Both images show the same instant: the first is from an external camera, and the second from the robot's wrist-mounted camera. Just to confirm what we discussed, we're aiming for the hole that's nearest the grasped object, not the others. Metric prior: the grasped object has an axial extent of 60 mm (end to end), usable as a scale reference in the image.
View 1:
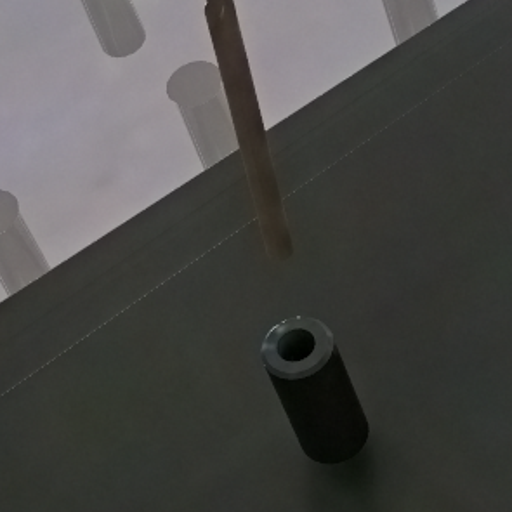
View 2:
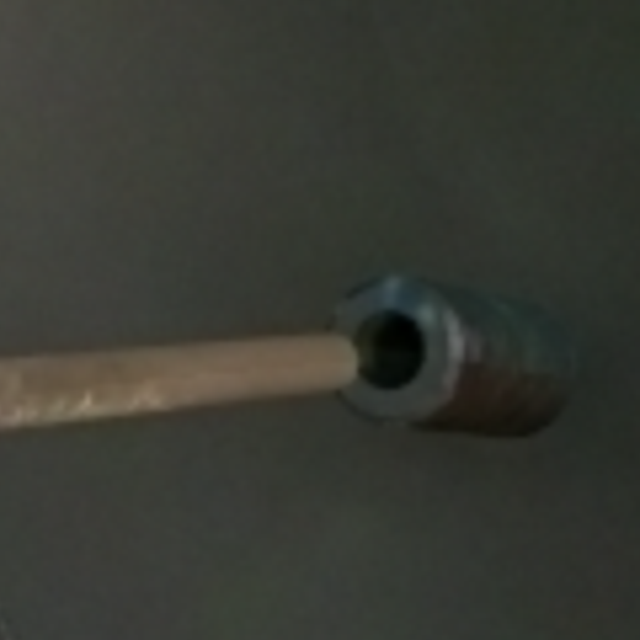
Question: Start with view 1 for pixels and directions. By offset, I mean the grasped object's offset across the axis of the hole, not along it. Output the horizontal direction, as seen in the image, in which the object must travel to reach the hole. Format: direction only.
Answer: left
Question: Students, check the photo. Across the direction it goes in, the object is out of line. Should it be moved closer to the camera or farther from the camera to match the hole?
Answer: Closer
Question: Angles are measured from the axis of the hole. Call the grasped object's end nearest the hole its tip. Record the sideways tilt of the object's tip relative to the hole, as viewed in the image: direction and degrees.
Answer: Left, 5.3°
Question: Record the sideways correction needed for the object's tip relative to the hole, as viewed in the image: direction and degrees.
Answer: Right, 5.3°
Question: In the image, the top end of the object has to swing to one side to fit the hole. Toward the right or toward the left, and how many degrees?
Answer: Toward the left, 5.3°
